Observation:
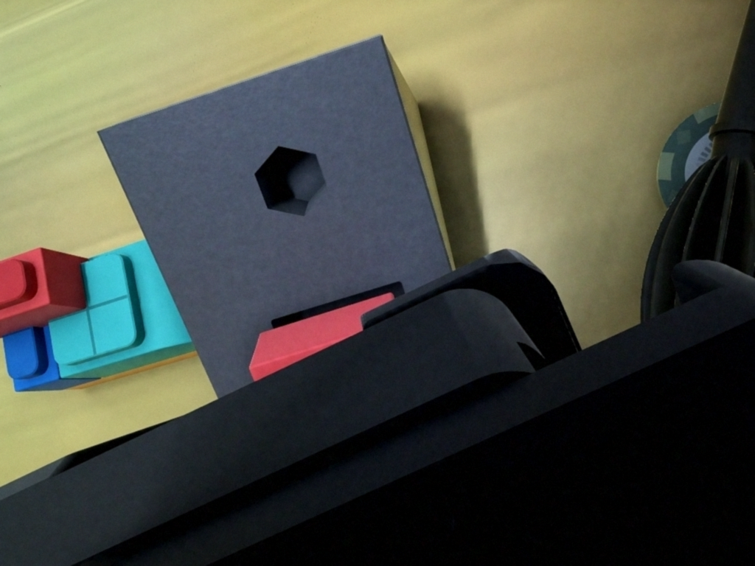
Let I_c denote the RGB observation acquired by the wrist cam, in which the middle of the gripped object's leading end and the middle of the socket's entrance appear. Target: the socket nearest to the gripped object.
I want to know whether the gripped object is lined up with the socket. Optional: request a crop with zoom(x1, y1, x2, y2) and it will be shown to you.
zoom(160, 180, 500, 520)
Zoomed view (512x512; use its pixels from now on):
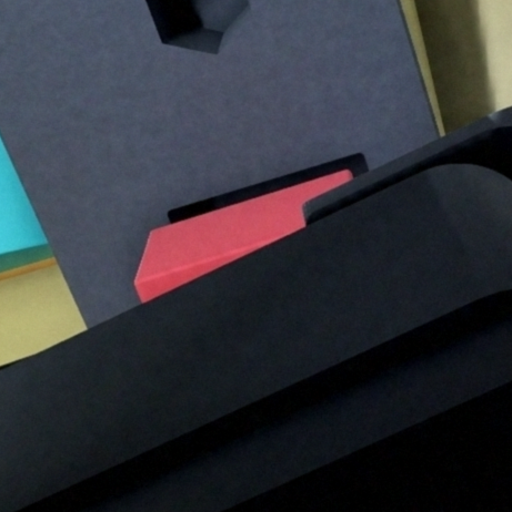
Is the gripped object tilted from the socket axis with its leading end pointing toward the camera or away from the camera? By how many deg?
4° away
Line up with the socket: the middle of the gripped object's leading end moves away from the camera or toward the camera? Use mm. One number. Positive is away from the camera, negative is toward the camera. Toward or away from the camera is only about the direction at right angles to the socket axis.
0.2
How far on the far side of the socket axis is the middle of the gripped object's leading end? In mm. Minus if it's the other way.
-0.2
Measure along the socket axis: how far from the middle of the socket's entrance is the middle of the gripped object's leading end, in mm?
7.6 mm
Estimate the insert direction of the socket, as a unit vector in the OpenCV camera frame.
[-0.02, -0.34, 0.94]
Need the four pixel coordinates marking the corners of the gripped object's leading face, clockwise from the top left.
[149, 230], [349, 168], [379, 260], [184, 320]
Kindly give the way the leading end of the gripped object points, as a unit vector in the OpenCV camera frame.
[-0.05, -0.28, 0.96]
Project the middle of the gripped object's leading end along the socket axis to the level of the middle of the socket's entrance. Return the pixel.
[267, 225]
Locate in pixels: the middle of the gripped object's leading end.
[265, 245]
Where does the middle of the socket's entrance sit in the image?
[280, 227]
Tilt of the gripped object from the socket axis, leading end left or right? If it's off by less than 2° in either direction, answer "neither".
neither
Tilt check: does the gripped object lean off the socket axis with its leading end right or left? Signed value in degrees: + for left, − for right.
1
